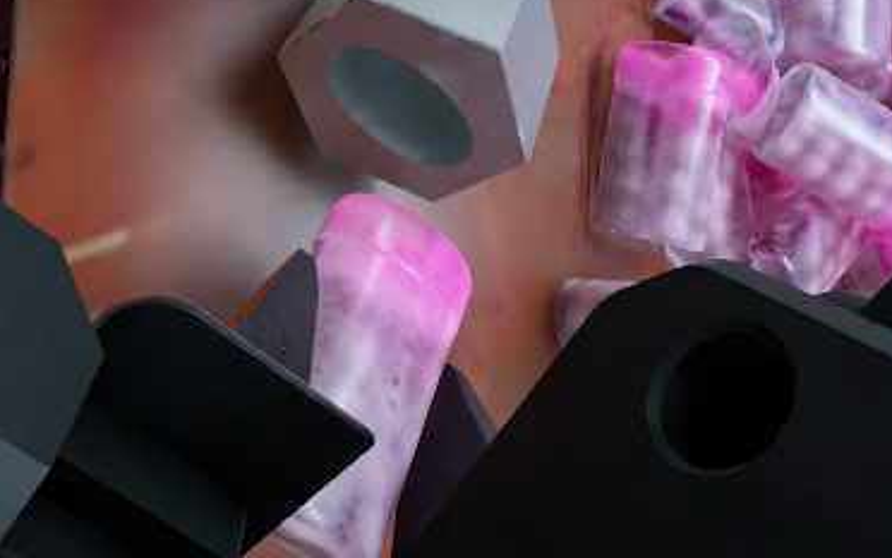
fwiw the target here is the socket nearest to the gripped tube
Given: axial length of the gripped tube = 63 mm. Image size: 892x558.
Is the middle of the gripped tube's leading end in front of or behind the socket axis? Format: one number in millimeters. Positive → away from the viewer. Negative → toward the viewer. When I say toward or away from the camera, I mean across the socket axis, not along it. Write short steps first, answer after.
Leading end at (408, 234), socket at (399, 109)
Gap along the axis ≈ 19.3 mm
Pushed straight in, it lands at (433, 173)
Its miss has a component of 44.8 px away from the viewer
Scale that way ≈ 2.82 px/mm
Offset = 44.8 / 2.82 = 15.9 mm
Final answer: 15.9
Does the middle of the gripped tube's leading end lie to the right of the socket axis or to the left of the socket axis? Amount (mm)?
right, 13.4 mm
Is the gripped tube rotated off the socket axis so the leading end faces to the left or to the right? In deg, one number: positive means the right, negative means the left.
0
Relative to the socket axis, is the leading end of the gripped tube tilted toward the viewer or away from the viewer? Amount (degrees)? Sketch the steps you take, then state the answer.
Leading end at (408, 234)
50 mm back along its center line: (316, 455)
If it were straight, that would be at (319, 451)
The difference has a component of 4.8 px away from the viewer
At about 2.03 px/mm, that's 4.8 / 2.03 = 2.4 mm
Its rear end leans asin(2.4 / 50) = 3° that way, so its leading end points toward the viewer
Final answer: toward, 3°
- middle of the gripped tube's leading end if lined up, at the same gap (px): (369, 168)
